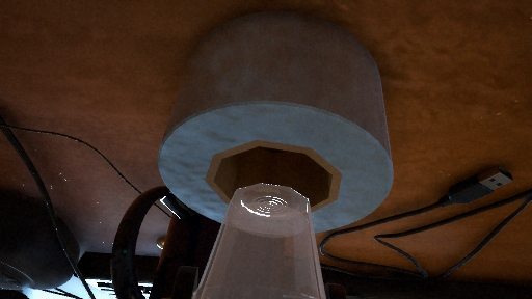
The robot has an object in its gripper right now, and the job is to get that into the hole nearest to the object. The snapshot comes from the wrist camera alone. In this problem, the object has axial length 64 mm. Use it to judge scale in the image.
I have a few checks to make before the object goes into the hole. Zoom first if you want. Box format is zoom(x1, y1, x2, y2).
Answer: zoom(140, 49, 390, 299)
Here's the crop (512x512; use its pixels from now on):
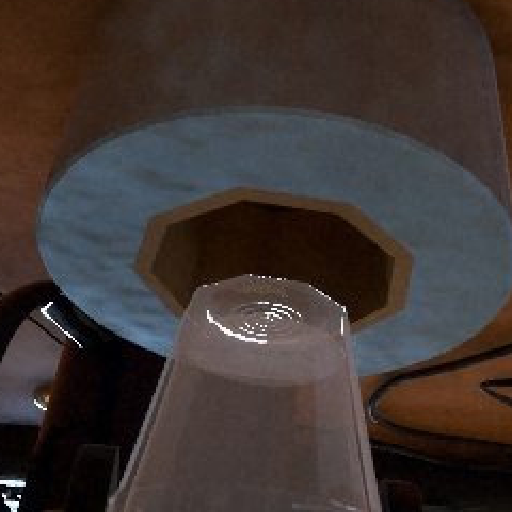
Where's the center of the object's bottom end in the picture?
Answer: x=266, y=315
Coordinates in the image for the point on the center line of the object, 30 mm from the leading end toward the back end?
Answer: x=253, y=461
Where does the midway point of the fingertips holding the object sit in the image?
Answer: x=243, y=479
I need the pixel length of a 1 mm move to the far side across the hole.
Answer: 2.8
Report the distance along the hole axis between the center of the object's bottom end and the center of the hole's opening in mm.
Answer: 1.8 mm
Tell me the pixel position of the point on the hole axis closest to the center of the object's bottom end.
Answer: x=271, y=284
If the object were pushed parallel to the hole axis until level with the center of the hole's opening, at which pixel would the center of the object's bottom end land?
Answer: x=267, y=307
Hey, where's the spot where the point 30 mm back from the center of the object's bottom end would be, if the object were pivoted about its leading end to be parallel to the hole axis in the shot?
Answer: x=252, y=459
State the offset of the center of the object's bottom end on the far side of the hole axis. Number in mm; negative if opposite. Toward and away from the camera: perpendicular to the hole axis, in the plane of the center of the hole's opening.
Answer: +11.8
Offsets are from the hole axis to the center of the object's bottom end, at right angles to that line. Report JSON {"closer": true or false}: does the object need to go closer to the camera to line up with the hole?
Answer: {"closer": true}
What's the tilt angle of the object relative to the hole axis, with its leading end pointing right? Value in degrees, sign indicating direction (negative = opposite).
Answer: -0.4
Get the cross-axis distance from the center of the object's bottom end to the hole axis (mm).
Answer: 11.9 mm
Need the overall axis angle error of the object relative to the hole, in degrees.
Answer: 2.1 degrees
